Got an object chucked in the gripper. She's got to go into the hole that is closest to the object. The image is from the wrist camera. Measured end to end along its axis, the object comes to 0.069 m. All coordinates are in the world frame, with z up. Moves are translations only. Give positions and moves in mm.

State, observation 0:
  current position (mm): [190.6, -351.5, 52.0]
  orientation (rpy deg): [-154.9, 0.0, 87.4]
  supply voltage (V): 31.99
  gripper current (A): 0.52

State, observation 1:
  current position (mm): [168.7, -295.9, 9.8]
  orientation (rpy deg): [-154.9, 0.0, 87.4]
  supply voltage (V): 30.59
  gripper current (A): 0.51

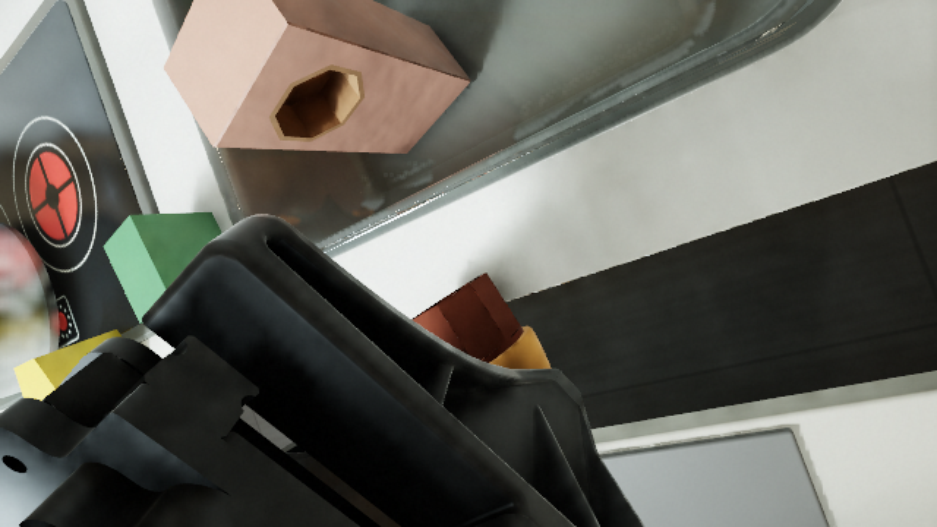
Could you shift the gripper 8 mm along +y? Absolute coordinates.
[168.7, -287.9, 9.8]
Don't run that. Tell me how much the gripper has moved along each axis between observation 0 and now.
[-21.9, 55.6, -42.2]
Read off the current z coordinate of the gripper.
9.8
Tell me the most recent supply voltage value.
30.59 V
